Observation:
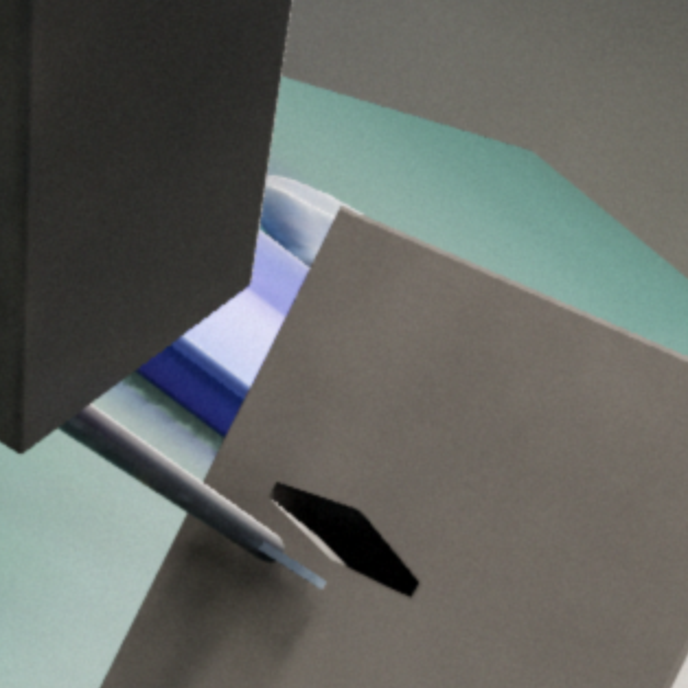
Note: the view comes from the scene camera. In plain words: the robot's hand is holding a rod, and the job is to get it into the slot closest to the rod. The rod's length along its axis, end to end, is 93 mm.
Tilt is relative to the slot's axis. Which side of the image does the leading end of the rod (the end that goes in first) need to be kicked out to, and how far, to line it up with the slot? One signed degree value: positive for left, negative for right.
3°
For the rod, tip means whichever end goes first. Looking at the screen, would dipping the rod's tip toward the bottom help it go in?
No
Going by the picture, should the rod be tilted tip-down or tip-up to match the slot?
tip-up
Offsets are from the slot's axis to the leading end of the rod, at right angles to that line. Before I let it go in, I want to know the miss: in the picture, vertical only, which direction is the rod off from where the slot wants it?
Down
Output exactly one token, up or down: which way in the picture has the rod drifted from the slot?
down
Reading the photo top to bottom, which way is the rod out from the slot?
Toward the bottom
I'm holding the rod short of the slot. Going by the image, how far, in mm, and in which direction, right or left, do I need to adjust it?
8.9 mm, right
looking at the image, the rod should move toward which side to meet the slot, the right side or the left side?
the right side
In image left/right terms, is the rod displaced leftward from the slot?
Yes
